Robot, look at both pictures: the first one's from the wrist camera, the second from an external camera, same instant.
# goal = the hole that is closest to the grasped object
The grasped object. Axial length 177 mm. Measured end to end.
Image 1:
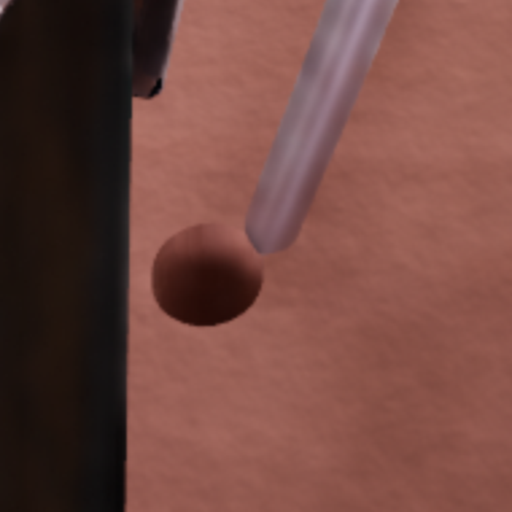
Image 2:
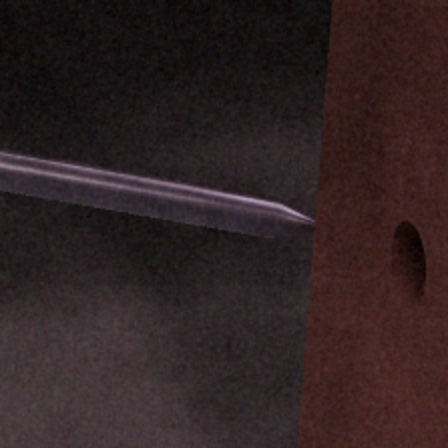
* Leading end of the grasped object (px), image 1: [263, 246]
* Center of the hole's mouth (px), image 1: [207, 273]
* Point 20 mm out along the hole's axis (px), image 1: [192, 125]
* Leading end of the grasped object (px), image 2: [314, 224]
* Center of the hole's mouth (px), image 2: [408, 265]
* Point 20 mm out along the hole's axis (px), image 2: [225, 286]
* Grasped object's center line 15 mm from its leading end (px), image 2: [177, 202]
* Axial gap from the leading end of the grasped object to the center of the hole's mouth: 8.9 mm
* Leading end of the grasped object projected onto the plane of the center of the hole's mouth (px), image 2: [394, 215]
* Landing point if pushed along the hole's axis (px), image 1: [268, 309]

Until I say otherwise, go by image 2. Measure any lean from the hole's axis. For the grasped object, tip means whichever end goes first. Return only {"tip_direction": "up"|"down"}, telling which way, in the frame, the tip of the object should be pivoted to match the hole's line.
{"tip_direction": "up"}

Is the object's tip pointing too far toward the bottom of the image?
Yes

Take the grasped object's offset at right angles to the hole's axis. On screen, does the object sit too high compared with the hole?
Yes

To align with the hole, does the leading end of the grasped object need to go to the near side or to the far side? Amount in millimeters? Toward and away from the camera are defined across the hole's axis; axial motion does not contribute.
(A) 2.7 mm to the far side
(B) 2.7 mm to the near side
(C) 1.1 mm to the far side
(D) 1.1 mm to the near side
B

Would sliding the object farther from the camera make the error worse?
Yes

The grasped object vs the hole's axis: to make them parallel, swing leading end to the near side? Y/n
No

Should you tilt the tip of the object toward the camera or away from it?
away

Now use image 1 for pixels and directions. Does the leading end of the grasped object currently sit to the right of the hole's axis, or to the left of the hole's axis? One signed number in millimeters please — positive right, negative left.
4.6

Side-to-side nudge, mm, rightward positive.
-4.6 mm
